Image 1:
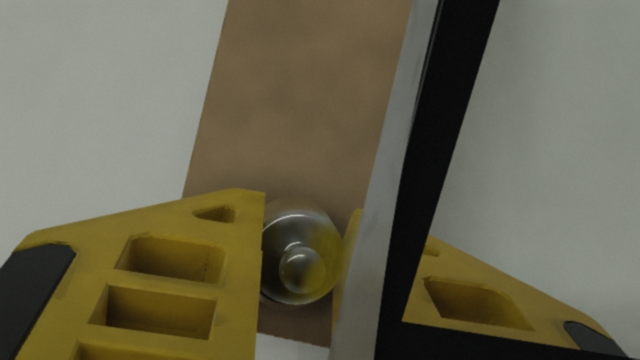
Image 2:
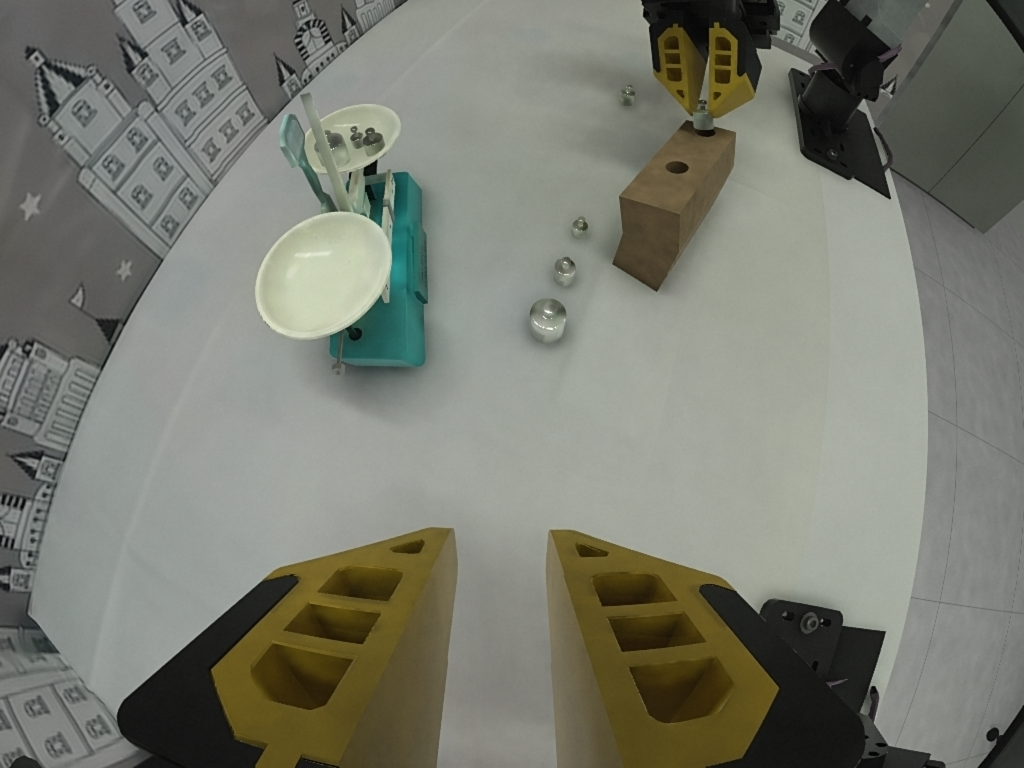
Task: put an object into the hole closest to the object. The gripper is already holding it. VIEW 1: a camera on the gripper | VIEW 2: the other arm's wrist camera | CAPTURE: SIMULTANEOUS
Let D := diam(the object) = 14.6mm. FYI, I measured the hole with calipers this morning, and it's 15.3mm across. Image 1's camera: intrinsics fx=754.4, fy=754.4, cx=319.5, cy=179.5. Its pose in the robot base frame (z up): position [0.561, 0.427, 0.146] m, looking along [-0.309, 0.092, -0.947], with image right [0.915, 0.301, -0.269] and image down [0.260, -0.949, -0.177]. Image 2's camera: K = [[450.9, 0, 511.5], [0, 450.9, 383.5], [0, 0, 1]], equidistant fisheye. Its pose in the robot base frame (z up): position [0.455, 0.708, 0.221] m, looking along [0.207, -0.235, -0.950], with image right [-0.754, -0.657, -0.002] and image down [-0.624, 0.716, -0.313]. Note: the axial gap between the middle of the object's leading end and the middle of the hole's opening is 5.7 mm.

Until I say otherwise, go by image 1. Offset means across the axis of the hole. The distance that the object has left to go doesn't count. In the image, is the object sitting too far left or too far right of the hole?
Right
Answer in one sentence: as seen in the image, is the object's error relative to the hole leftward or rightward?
Its error is rightward.
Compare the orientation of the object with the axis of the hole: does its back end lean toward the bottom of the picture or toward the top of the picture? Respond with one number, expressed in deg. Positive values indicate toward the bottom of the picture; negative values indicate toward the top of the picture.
+13
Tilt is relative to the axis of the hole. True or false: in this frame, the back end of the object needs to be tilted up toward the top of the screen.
True
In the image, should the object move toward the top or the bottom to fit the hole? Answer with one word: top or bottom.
bottom
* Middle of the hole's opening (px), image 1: (286, 265)
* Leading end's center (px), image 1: (290, 239)
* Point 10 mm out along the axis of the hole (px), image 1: (286, 266)
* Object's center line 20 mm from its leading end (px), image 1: (302, 271)
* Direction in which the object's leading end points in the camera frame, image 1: [-0.12, -0.15, 0.98]
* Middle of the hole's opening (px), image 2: (705, 131)
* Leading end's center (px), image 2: (703, 127)
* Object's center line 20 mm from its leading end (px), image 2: (702, 101)
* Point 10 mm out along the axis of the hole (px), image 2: (705, 120)
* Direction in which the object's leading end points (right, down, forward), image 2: [0.21, 0.69, 0.69]
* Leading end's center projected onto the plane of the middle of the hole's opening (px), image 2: (703, 134)
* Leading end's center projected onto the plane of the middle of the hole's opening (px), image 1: (290, 239)
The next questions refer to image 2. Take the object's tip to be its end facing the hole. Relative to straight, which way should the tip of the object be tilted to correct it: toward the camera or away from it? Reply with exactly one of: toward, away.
away
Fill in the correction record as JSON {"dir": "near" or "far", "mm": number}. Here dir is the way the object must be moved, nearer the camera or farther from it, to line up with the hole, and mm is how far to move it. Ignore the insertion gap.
{"dir": "far", "mm": 4}
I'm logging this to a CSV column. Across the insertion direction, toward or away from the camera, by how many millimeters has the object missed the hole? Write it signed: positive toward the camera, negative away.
4
